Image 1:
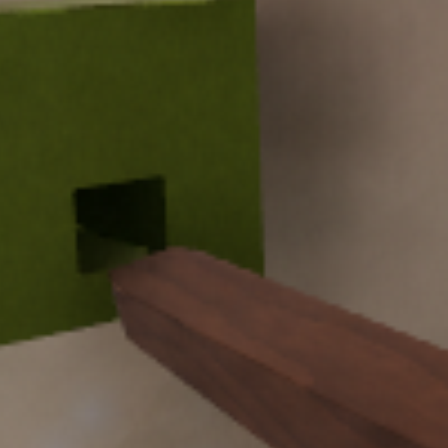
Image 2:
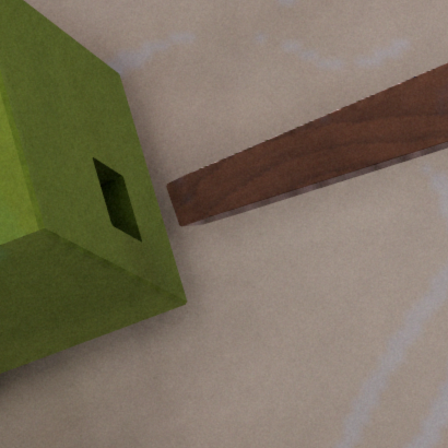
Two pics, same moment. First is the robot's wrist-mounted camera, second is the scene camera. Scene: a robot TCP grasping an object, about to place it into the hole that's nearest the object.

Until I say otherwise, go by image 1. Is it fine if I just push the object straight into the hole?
Not yet. Swing the object's back end 5° up in the image and 4° away from the camera, pivoting on its leading end. Roll it 12° clockwise, as seen from its back end. Shift the object 0.60 cm up in the image. Then guide it straight in.
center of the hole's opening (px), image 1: [121, 224]
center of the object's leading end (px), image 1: [145, 283]
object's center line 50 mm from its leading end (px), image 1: [386, 421]
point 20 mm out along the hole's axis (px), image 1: [207, 251]
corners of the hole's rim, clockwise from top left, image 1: [72, 189], [164, 175], [168, 258], [78, 275]
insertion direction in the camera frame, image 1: [-0.63, -0.15, 0.76]
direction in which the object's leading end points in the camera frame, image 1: [-0.55, -0.20, 0.81]
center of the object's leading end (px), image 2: [183, 205]
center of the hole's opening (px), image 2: [117, 200]
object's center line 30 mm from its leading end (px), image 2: [368, 136]
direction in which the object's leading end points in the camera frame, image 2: [-0.92, 0.33, 0.20]
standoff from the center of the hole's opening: 1.01 cm
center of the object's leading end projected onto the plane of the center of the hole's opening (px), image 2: [120, 228]
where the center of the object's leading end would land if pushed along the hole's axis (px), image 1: [105, 268]
